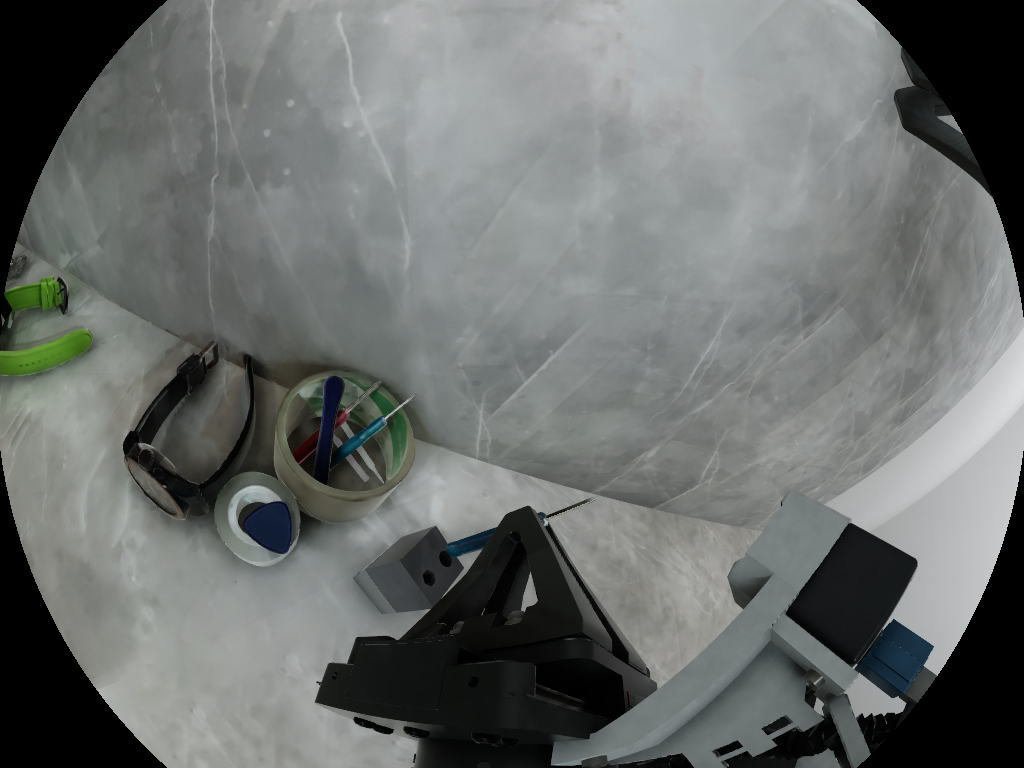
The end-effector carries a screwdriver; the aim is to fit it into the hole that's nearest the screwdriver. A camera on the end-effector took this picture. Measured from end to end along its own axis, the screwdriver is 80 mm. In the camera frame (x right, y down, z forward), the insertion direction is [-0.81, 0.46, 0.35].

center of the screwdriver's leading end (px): [449, 550]
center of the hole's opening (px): [445, 559]
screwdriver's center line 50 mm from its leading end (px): [536, 521]
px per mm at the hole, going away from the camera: 1.3
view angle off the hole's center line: 48 deg
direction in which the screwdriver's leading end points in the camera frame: [-0.84, 0.46, 0.30]
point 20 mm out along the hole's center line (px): [474, 551]
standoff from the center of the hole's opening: 7.3 mm
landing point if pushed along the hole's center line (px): [439, 553]
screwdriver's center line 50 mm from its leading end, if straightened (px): [533, 523]
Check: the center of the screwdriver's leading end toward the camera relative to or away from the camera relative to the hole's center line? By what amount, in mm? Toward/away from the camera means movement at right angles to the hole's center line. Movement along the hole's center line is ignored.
toward, 3.6 mm
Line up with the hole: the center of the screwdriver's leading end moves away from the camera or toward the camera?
away
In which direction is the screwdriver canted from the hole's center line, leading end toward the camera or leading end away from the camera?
toward
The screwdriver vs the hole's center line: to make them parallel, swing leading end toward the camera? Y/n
no
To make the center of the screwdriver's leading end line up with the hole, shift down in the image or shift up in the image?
down
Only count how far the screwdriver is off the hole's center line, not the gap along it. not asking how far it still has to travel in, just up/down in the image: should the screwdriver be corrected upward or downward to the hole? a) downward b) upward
a
